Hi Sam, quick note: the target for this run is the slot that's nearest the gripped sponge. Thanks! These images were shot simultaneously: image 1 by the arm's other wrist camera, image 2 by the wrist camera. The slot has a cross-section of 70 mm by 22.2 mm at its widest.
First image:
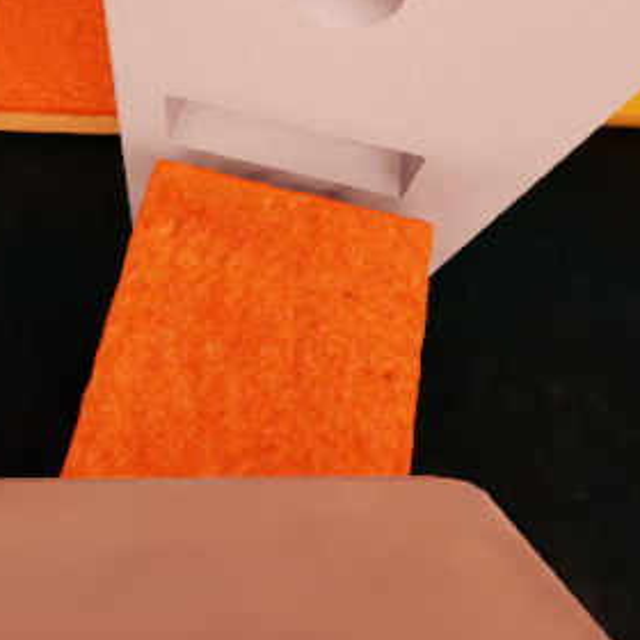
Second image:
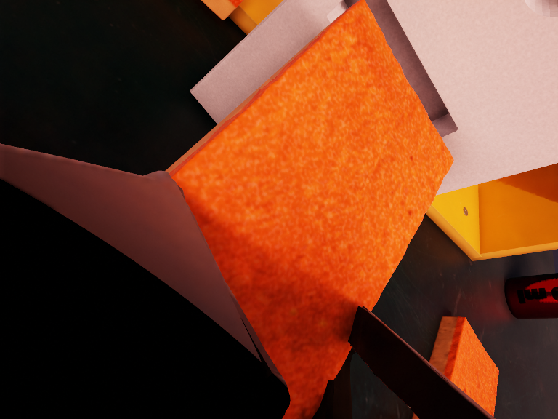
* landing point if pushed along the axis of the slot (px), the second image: x=401, y=77
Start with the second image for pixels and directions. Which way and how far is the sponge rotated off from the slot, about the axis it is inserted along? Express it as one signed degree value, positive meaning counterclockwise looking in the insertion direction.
-1.6°
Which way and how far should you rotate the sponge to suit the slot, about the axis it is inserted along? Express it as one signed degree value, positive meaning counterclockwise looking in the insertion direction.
+1.6°
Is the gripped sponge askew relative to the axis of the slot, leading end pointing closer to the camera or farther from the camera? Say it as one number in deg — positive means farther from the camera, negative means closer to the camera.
-10.0
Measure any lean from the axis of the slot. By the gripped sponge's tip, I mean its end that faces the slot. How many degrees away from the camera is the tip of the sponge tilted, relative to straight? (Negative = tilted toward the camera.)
-10.0°
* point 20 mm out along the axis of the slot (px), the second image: x=380, y=96
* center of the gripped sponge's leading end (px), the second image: x=391, y=96
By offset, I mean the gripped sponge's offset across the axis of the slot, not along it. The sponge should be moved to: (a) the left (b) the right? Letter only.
a
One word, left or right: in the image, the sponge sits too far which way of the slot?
right
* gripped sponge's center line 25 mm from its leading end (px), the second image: x=360, y=135
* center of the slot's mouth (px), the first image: x=290, y=149
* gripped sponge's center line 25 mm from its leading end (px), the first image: x=272, y=298
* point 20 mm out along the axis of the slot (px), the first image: x=277, y=214
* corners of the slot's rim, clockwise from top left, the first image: x=165, y=93, x=431, y=158, x=400, y=198, x=165, y=142
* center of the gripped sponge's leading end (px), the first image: x=293, y=199
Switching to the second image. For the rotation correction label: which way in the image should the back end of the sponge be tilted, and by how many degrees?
Right, 6.6°
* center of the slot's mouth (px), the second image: x=393, y=73
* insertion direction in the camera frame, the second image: [0.44, -0.66, 0.61]
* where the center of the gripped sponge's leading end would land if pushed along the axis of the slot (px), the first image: x=302, y=148
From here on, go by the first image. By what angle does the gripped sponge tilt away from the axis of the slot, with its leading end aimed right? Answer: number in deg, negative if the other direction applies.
1.3
